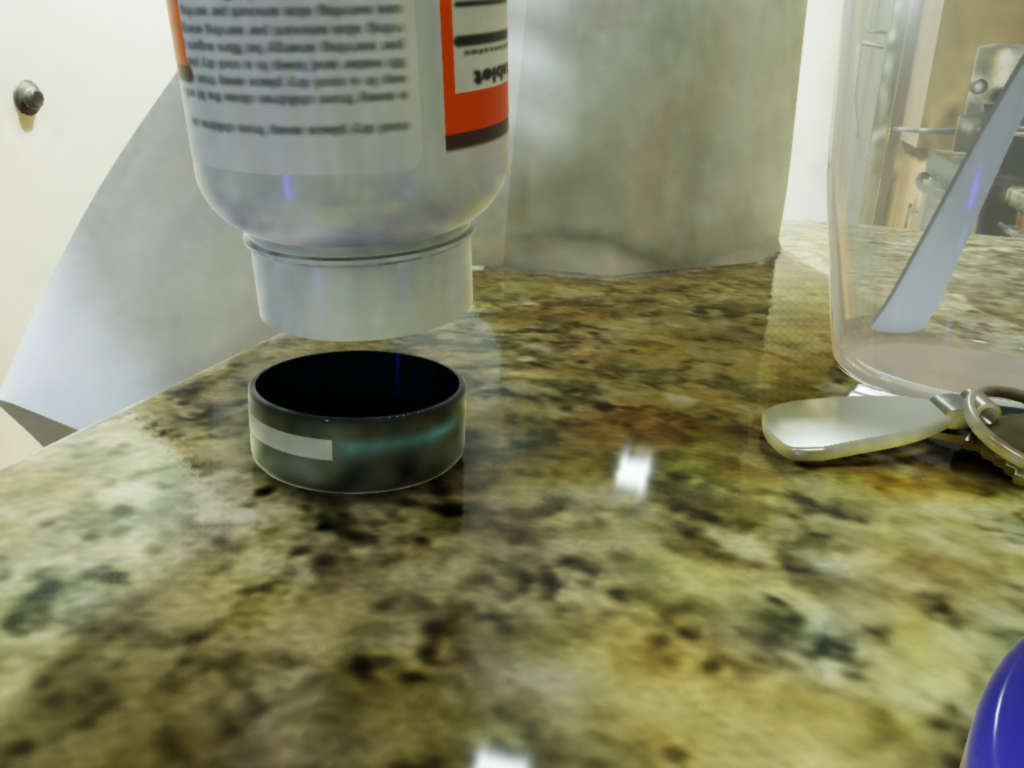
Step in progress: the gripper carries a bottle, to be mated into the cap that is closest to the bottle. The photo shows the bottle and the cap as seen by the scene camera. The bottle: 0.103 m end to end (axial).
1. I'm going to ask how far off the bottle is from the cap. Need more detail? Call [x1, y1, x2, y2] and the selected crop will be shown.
[150, 0, 740, 590]
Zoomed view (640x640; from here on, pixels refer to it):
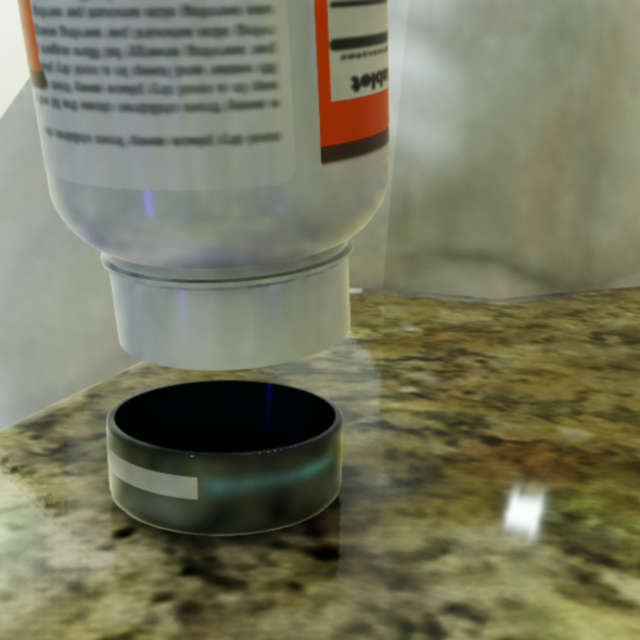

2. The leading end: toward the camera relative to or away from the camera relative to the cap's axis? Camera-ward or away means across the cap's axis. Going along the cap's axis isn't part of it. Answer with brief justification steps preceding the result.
Leading end at x=236, y=327, cap at x=227, y=413
Gap along the axis ≈ 16.3 mm
Pushed straight in, it lands at x=237, y=422
Its miss has a component of 9.3 px toward the camera
Scale that way ≈ 1.98 px/mm
Offset = 9.3 / 1.98 = 4.7 mm
Answer: Toward

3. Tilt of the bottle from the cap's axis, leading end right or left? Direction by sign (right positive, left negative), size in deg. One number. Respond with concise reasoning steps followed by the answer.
Leading end at x=236, y=327
30 mm back along its center line: x=219, y=136
If it were straight, that would be at x=235, y=134
The difference has a component of 15.6 px left
At about 6.78 px/mm, that's 15.6 / 6.78 = 2.3 mm
Its back end leans asin(2.3 / 30) = 4° that way, so its leading end points right
Answer: +4

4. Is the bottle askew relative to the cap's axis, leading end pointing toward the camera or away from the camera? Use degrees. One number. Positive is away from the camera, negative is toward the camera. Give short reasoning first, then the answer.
If it were straight, the bottle would be seen about 76° from end-on
It's seen about 71° from end-on
Its back end leans 76 - 71 = 5° toward the camera, so its leading end points away from the camera
Answer: +5

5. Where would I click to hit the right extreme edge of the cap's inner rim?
x=335, y=412

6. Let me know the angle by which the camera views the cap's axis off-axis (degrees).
71
